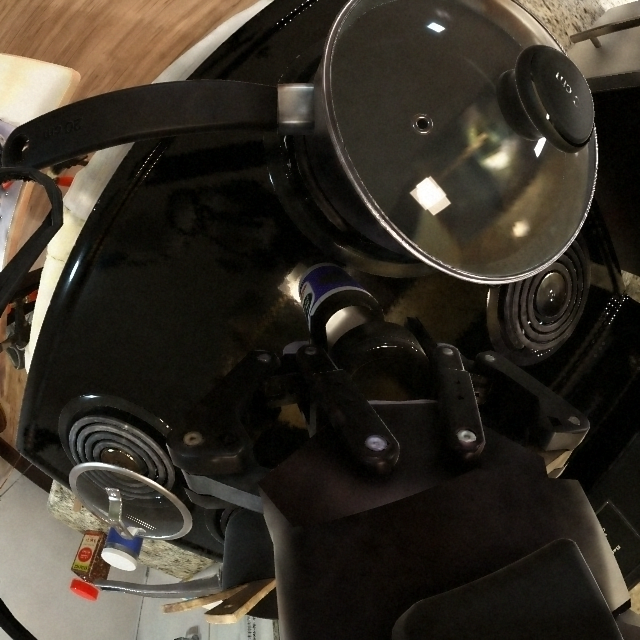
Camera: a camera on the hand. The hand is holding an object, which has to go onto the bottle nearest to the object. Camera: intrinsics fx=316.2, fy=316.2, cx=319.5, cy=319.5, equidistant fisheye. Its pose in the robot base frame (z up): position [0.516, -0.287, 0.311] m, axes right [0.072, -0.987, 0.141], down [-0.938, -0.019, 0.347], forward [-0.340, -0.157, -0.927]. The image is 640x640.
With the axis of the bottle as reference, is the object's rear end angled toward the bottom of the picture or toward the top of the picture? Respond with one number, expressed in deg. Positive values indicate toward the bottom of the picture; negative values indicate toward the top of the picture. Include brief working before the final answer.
Leading end at (374, 363)
10 mm back along its center line: (378, 376)
If it were straight, that would be at (381, 374)
The difference has a component of 2.2 px toward the bottom of the picture
At about 2.02 px/mm, that's 2.2 / 2.02 = 1.1 mm
Its rear end leans asin(1.1 / 10) = 6° that way, so its leading end points toward the top of the picture
=> 6
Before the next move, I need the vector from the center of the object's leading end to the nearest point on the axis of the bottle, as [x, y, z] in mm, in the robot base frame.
[-0.2, 1.6, 0.0]
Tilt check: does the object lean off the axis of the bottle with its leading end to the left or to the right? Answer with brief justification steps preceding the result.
Leading end at (374, 363)
10 mm back along its center line: (378, 376)
If it were straight, that would be at (381, 374)
The difference has a component of 2.3 px to the left
At about 2.22 px/mm, that's 2.3 / 2.22 = 1.0 mm
Its rear end leans asin(1.0 / 10) = 6° that way, so its leading end points to the right
=> Right
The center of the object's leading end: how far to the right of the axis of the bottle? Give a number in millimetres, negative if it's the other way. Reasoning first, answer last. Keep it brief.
Leading end at (374, 363), bottle at (353, 334)
Gap along the axis ≈ 34.0 mm
Pushed straight on, it lands at (356, 334)
Its miss has a component of 2.9 px to the right
Scale that way ≈ 1.77 px/mm
Offset = 2.9 / 1.77 = 1.6 mm
=> 1.6
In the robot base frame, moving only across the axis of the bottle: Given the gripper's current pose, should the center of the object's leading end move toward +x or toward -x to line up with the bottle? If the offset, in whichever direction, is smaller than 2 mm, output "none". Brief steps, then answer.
Move to the right ≈ -1.6 mm, along [0.07, -1.00, 0.00]
Move toward the bottom of the picture ≈ 0.1 mm, along [-1.00, -0.07, 0.00]
x: -1.6 × 0.07 + 0.1 × -1.0 = -0.2 mm
=> none
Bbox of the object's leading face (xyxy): [326, 320, 420, 400]
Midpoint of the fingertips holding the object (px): (362, 331)
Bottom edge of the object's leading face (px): (370, 400)
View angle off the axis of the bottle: 27 degrees
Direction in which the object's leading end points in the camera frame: [-0.04, -0.45, 0.89]
